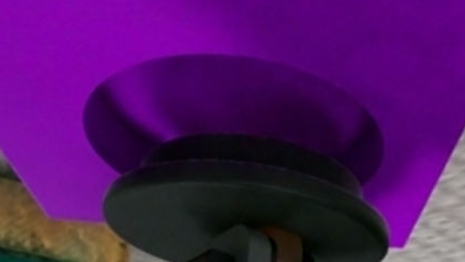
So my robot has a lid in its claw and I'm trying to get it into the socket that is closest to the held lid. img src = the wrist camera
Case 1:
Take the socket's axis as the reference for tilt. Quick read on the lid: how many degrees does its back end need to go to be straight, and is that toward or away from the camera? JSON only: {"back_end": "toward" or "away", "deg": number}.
{"back_end": "toward", "deg": 3}

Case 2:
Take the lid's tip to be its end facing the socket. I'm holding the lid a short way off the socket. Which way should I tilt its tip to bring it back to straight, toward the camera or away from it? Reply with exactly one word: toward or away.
away

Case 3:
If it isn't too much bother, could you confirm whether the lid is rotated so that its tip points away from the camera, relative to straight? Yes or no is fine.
No

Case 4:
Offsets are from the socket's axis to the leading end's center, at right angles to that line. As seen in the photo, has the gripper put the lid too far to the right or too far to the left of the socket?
It has put it too far to the right.

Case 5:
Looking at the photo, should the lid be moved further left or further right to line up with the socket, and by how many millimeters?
Further left, 5 mm

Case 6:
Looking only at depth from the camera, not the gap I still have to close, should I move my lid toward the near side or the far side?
Toward the near side.

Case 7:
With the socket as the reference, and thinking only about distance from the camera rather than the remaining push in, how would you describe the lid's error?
Further from the camera than the target
